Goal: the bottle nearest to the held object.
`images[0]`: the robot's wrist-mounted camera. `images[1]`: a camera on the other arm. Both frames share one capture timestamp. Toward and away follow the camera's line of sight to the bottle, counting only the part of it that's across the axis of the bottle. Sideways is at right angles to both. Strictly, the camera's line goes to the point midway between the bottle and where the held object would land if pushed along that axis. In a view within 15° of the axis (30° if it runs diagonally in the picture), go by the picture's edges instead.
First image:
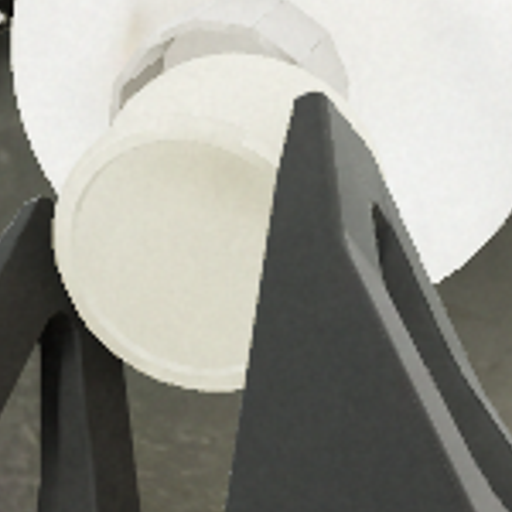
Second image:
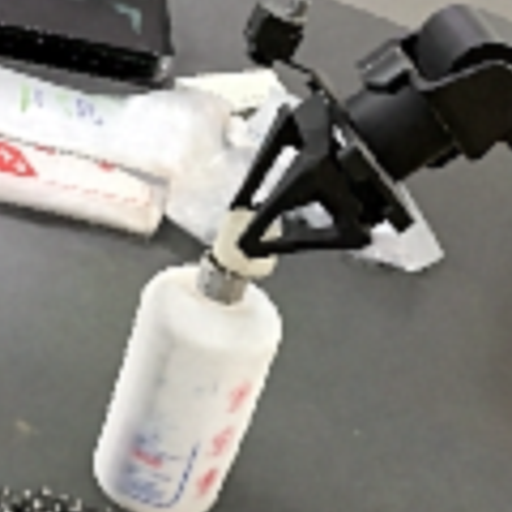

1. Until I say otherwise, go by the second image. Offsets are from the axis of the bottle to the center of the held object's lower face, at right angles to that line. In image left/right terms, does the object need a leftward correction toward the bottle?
Yes
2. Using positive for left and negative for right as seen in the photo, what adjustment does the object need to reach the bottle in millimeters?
+7.9 mm
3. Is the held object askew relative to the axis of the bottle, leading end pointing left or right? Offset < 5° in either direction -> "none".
none
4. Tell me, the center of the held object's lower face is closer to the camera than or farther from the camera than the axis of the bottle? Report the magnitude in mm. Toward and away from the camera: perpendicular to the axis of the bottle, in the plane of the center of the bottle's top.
4.4 mm farther
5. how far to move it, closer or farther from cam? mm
closer, 4.4 mm
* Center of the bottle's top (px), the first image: (213, 128)
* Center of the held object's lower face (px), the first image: (245, 188)
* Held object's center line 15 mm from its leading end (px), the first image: (214, 228)
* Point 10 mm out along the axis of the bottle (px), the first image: (194, 149)
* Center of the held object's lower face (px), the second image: (242, 259)
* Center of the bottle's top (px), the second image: (228, 262)
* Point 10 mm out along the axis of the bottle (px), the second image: (232, 249)
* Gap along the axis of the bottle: 3.9 mm
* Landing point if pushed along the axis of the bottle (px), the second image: (241, 264)
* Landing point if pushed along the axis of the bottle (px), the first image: (252, 179)
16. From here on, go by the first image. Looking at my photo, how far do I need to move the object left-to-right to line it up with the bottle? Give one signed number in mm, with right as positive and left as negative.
-5.7 mm
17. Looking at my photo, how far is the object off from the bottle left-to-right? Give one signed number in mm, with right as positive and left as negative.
+5.7 mm
